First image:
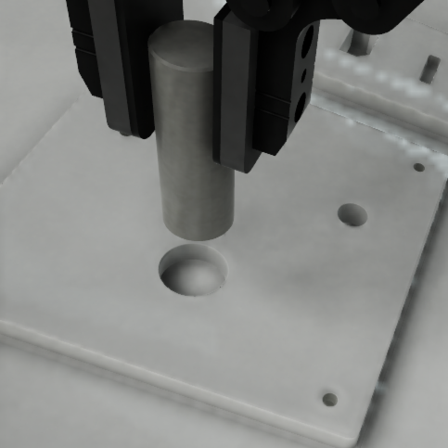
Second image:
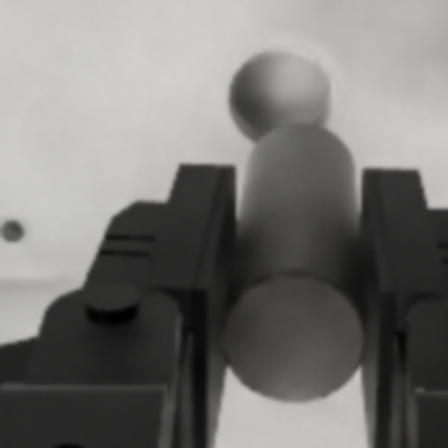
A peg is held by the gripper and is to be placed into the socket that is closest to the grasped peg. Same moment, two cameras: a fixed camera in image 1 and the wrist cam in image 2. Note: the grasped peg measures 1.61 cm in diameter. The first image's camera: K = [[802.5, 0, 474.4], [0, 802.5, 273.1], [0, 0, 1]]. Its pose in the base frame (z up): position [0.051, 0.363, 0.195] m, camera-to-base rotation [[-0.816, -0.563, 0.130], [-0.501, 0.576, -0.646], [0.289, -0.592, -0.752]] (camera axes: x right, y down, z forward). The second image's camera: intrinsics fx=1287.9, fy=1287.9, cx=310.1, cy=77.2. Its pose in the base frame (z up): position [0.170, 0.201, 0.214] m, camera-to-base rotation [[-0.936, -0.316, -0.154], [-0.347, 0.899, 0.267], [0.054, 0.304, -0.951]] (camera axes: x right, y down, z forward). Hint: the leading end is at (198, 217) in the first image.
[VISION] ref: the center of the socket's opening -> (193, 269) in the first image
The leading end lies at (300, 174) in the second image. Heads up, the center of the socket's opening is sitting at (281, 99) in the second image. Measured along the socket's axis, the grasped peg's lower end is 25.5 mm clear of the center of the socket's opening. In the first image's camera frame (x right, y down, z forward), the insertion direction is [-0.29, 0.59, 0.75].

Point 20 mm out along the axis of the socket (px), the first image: (195, 220)
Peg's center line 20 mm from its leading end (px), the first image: (196, 155)
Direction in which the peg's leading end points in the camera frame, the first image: [-0.23, 0.62, 0.75]
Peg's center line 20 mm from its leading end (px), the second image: (298, 230)
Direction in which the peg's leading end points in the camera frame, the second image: [0.01, -0.29, 0.96]
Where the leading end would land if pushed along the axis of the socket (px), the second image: (293, 116)
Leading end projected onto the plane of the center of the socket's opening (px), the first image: (195, 279)

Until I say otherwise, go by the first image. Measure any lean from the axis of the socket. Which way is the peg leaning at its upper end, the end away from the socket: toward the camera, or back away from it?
Back away from it

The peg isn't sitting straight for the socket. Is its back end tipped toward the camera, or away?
Away

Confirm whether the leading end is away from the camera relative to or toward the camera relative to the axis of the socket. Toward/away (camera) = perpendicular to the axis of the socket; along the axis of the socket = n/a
Toward

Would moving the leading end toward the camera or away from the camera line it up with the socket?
Away

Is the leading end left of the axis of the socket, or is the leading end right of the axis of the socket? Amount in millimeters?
0.7 mm right

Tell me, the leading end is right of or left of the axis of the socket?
Right
